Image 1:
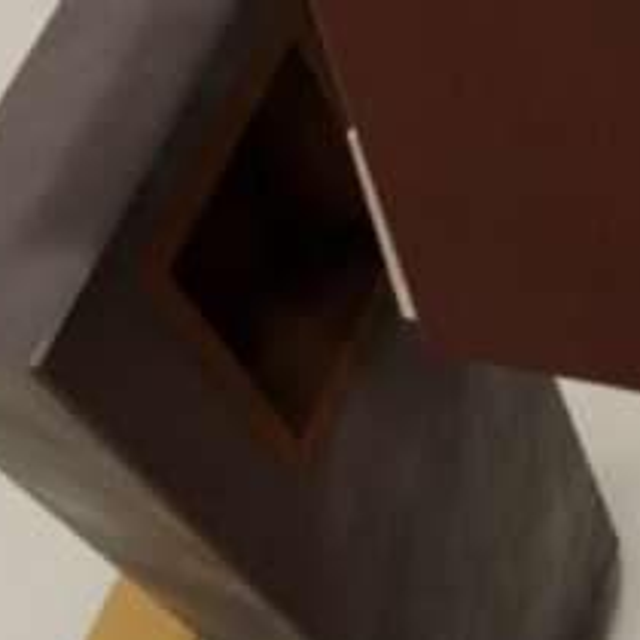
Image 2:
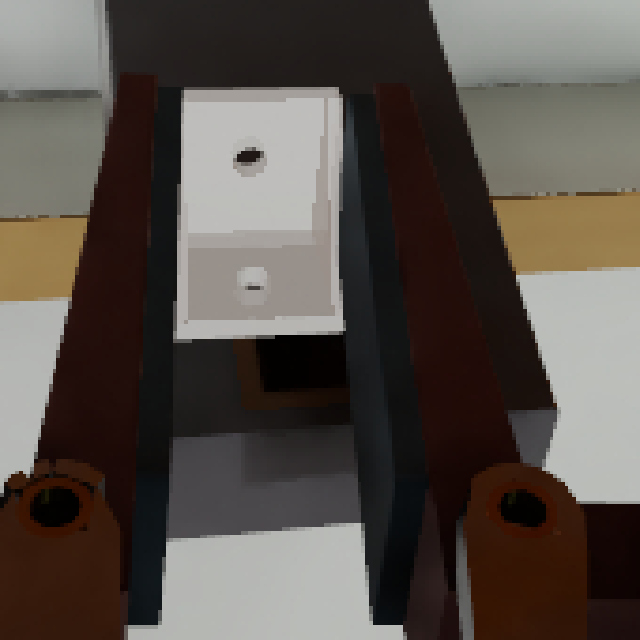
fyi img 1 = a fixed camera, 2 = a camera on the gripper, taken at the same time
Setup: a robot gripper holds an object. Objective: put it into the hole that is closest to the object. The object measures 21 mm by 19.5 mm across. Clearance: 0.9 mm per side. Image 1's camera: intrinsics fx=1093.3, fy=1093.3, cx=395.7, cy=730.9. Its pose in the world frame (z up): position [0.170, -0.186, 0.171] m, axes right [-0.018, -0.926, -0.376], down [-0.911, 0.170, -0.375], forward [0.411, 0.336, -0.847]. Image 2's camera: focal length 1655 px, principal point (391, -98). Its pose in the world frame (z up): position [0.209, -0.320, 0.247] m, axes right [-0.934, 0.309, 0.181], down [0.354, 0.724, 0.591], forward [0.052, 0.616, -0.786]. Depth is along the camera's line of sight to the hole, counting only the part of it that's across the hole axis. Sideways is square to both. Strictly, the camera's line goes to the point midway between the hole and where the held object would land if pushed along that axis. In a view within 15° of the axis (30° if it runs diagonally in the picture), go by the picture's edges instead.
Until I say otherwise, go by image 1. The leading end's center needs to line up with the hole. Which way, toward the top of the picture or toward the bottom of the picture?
down

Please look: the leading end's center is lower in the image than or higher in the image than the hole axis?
higher

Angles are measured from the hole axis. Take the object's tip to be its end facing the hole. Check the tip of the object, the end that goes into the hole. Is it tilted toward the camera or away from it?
Toward the camera

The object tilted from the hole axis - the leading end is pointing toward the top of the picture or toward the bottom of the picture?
up

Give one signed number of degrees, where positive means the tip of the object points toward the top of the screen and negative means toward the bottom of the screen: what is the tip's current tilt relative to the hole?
8

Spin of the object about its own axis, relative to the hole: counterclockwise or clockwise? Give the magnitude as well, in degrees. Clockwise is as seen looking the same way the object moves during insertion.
1° clockwise

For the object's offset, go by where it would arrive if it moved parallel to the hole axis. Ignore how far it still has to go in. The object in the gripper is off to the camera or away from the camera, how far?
Away from the camera, 9 mm.

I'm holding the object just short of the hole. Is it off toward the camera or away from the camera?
It's off away from the camera.

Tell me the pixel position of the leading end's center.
(429, 135)

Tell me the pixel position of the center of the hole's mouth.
(296, 254)

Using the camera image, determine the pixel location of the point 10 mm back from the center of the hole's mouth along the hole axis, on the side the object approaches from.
(396, 258)

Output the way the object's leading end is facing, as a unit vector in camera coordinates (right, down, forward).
[-0.89, -0.33, 0.32]

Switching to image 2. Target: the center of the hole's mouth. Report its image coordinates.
(341, 317)

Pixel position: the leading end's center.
(249, 283)

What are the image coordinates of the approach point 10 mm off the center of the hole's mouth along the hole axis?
(350, 263)

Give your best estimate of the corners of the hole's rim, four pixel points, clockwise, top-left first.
(242, 258), (411, 249), (445, 379), (262, 392)

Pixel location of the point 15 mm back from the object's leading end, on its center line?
(259, 182)

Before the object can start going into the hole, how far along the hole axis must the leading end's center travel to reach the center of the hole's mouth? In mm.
8 mm

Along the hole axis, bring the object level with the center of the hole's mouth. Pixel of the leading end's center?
(244, 324)

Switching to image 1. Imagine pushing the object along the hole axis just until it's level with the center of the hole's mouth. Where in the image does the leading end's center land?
(353, 137)
